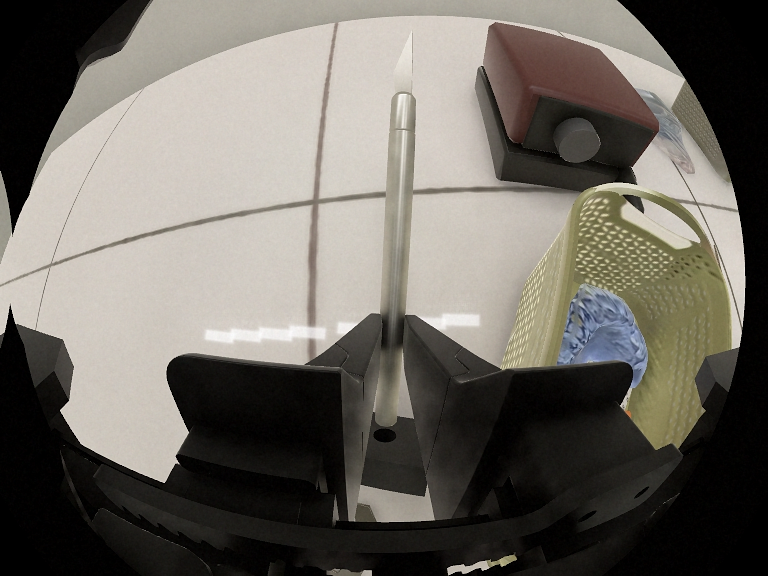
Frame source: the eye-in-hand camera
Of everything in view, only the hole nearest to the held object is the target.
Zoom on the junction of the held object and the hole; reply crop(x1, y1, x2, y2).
crop(330, 360, 460, 490)
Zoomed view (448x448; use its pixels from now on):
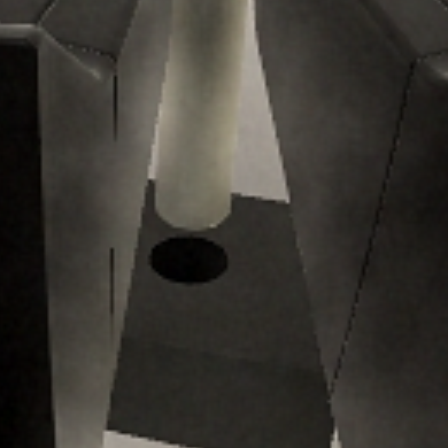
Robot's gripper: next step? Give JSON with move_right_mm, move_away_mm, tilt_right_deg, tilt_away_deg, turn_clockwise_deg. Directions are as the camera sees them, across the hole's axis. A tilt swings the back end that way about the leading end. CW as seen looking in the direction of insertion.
{"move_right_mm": 0.0, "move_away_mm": 2.8, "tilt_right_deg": 0, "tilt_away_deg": 1, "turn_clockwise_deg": 0}
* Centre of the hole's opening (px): (188, 259)
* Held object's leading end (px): (192, 211)
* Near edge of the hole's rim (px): (187, 284)
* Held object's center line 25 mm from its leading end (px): (203, 40)
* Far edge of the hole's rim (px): (190, 235)
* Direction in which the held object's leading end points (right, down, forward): [-0.05, 0.98, 0.21]
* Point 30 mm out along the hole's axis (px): (202, 66)
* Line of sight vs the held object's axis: 52 deg
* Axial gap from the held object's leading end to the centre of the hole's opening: 1.0 cm
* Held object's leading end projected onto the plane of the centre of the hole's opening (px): (187, 272)
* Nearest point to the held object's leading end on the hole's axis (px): (193, 199)
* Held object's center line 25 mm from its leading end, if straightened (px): (203, 38)
